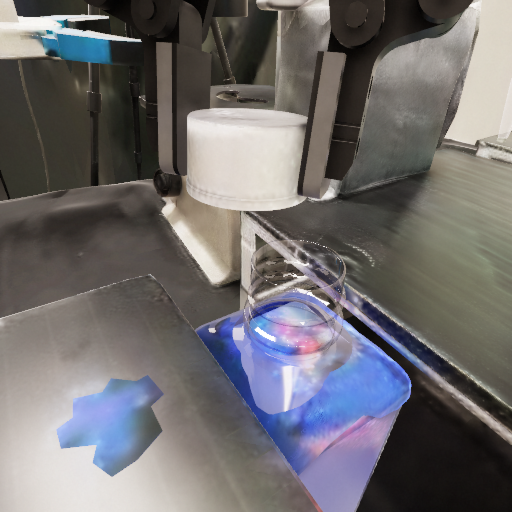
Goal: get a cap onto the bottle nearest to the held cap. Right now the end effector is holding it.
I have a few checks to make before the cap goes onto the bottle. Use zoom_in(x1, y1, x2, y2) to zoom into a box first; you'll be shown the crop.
zoom_in(150, 90, 450, 390)
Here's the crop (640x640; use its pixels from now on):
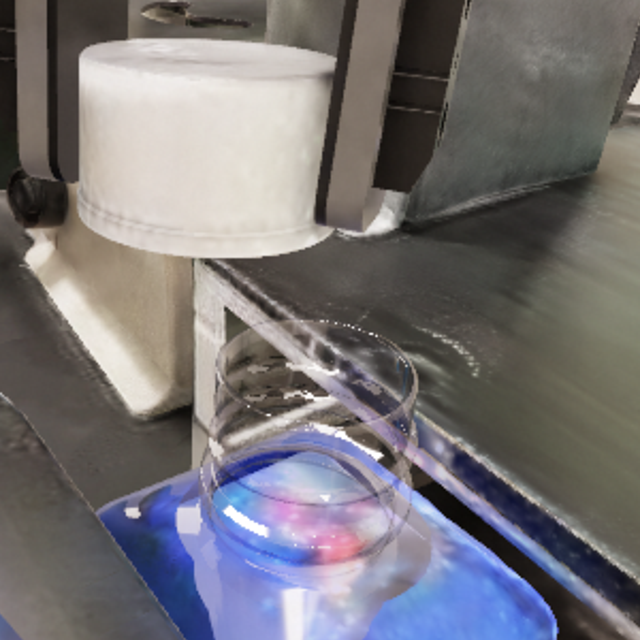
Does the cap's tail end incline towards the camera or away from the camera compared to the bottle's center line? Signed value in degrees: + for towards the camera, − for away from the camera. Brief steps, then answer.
If it were straight, the cap would be seen about 67° from end-on
It's seen about 72° from end-on
Its tail end leans 72 - 67 = 5° away from the camera, so its lower end points towards the camera
Answer: -5
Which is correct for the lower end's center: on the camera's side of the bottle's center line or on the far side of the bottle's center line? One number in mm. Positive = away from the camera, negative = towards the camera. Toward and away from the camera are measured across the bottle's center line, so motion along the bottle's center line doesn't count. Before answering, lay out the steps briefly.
Lower end at [208, 211], bottle at [315, 365]
Gap along the axis ≈ 23.4 mm
Pushed straight on, it lands at [206, 336]
Its miss has a component of 22.6 px away from the camera
Scale that way ≈ 3.18 px/mm
Offset = 22.6 / 3.18 = 7.1 mm
Answer: 7.1
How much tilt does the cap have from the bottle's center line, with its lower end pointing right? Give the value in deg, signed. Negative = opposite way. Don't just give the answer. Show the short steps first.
Lower end at [208, 211]
20 mm back along its center line: [213, 79]
If it were straight, that would be at [211, 82]
The difference has a component of 2.0 px right
At about 6.85 px/mm, that's 2.0 / 6.85 = 0.3 mm
Its tail end leans asin(0.3 / 20) = 1° that way, so its lower end points left
Answer: -1
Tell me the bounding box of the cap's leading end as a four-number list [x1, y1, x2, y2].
[78, 176, 336, 259]
